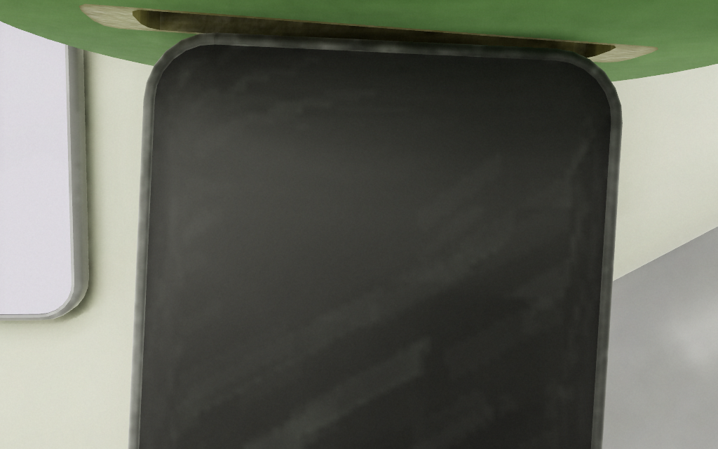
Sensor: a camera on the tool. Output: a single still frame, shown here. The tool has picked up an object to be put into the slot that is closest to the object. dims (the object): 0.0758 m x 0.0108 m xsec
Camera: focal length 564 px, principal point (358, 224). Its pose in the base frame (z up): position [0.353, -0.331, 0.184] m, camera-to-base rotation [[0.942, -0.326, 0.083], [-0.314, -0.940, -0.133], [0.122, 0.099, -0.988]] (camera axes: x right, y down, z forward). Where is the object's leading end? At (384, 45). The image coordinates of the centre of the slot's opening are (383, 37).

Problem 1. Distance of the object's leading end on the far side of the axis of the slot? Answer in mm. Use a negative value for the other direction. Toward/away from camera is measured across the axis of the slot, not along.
-0.1

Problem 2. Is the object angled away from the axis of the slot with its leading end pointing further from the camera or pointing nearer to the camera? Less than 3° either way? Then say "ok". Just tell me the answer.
Further

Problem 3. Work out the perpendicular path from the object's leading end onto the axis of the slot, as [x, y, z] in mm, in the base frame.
[-0.1, 0.1, -0.1]

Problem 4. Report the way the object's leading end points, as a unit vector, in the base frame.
[0.37, 0.92, -0.07]

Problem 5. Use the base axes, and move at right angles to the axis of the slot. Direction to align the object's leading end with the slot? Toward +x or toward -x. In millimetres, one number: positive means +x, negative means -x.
-0.1

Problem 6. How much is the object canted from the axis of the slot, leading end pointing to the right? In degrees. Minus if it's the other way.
1

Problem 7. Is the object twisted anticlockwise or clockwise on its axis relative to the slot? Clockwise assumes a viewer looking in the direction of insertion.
Anticlockwise

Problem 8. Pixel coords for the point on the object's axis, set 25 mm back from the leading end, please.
(376, 198)

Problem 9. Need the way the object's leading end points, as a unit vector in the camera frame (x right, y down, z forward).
[0.05, -1.00, -0.02]

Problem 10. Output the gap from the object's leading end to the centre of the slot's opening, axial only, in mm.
1.2

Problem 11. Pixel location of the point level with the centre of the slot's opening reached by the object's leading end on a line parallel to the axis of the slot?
(384, 37)

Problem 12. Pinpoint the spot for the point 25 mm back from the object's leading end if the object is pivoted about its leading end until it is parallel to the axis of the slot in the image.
(378, 198)
